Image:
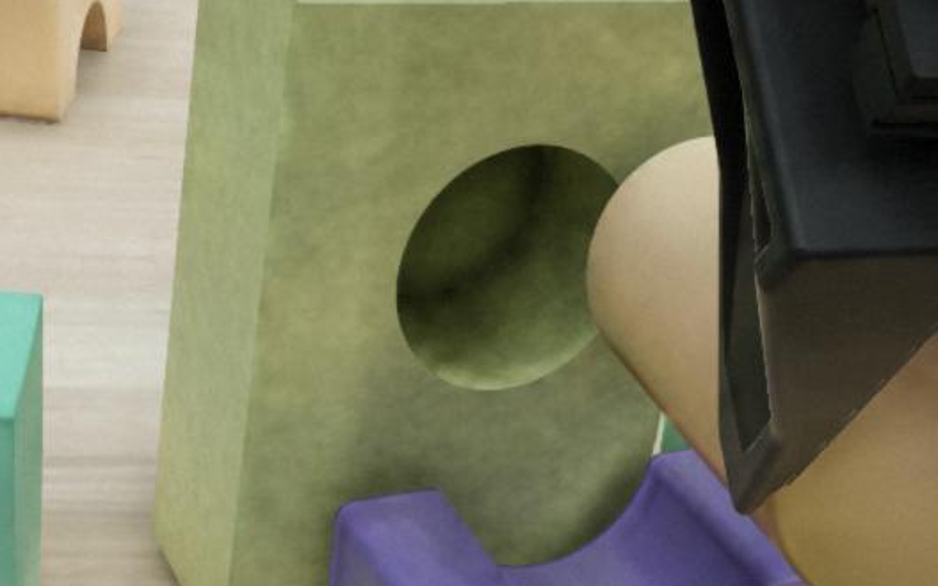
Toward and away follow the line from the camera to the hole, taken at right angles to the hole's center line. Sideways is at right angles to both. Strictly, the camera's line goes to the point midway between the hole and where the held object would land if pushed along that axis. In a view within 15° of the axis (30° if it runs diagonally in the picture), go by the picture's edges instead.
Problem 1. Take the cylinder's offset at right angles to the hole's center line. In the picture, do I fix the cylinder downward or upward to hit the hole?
Fix it downward in the picture.

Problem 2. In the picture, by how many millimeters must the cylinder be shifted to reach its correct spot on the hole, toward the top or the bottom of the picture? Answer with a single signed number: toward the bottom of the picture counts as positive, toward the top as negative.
+21 mm

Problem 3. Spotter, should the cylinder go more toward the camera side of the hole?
Yes

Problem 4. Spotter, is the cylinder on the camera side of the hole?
No

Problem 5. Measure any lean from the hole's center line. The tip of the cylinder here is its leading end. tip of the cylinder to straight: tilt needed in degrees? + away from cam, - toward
-13°

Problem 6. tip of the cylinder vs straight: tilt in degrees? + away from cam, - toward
+13°
